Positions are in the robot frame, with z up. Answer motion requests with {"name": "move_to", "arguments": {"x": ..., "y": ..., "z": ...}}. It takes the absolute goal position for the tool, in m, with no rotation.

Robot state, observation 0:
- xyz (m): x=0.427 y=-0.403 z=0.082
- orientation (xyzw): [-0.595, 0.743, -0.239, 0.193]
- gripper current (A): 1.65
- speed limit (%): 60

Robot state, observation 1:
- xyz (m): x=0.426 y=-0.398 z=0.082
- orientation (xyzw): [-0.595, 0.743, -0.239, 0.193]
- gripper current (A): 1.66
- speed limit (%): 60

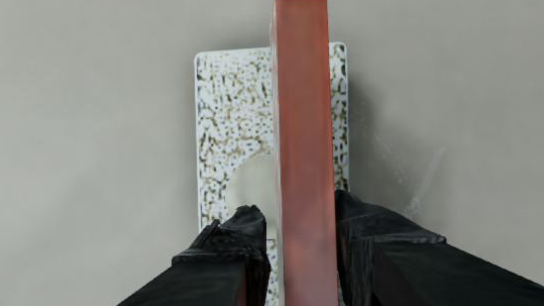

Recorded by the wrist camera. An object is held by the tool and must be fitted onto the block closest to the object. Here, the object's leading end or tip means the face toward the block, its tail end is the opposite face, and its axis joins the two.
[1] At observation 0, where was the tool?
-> x=0.427 y=-0.403 z=0.082
